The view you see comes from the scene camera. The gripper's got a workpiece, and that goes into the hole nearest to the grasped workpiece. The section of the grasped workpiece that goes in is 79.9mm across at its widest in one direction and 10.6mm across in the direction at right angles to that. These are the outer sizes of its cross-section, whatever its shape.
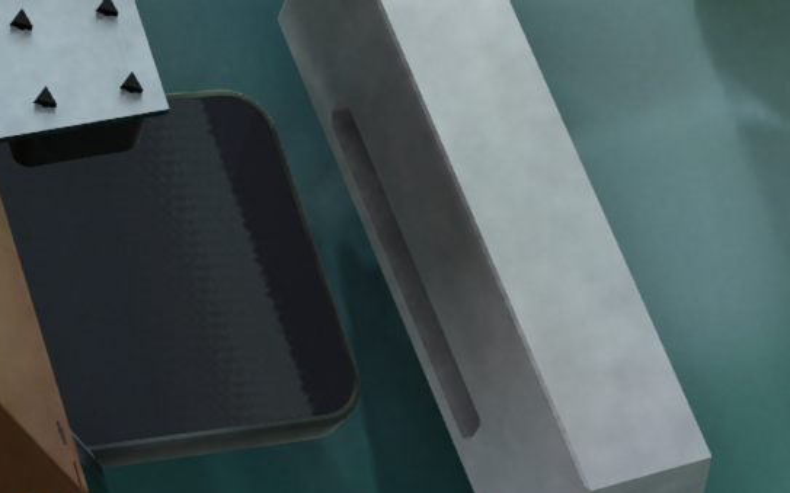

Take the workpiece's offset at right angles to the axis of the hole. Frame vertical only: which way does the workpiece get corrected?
Toward the bottom
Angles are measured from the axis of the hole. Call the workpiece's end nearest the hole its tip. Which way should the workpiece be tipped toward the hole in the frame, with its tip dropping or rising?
rising
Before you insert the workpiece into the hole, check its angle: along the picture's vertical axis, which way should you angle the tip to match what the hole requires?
Up
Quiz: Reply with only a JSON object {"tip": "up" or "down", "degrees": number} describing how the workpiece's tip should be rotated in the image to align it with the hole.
{"tip": "up", "degrees": 6.6}
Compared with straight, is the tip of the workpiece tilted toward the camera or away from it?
The tip is tilted 8.4° away from the camera.
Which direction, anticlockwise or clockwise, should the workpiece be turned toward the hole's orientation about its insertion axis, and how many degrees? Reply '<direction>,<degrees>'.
anticlockwise,1.8
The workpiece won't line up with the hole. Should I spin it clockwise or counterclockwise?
Spin it 1.8° counterclockwise.
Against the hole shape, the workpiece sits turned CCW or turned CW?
CW
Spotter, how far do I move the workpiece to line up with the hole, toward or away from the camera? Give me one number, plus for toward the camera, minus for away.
+7.2 mm
